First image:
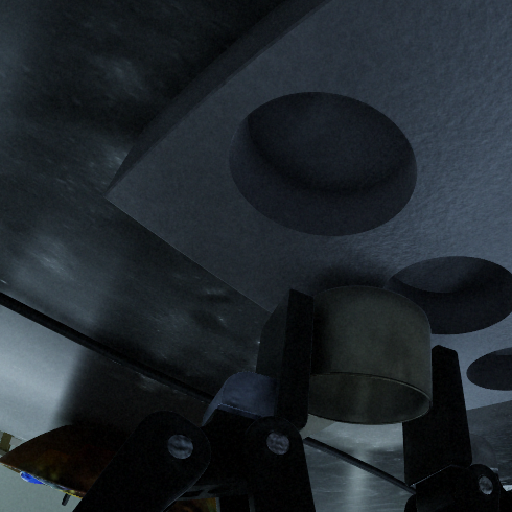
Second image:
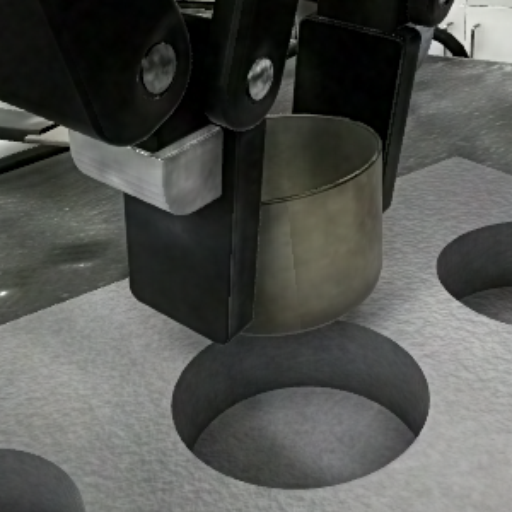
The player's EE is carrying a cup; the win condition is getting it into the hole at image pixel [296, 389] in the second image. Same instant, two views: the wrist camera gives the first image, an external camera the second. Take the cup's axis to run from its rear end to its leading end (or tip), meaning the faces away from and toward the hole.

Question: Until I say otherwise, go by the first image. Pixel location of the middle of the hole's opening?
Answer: [450, 300]
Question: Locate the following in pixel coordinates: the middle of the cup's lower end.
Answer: [363, 316]
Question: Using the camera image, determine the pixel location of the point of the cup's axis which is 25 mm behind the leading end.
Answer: [356, 394]
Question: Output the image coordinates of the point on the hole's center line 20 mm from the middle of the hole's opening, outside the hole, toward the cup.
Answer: [452, 361]
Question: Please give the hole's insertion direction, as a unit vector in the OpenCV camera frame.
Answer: [0.12, -0.78, 0.62]
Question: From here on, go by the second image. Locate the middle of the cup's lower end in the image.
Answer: [277, 285]
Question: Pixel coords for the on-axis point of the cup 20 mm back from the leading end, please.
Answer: [265, 192]
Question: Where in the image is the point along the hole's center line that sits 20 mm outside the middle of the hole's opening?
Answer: [287, 287]
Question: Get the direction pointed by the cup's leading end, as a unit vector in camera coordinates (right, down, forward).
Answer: [0.15, 0.87, 0.48]
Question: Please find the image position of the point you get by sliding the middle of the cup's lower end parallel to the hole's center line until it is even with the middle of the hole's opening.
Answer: [279, 303]
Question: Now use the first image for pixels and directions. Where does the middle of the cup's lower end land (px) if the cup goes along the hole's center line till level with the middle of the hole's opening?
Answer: [364, 304]
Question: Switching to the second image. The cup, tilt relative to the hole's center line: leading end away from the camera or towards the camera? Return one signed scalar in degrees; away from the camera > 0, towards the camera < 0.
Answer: 0
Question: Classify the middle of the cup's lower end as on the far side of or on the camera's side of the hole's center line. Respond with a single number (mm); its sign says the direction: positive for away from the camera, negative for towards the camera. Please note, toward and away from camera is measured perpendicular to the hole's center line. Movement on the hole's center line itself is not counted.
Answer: +26.0
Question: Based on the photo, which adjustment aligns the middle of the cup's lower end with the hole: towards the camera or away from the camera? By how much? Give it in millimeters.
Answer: Towards, 26.0 mm
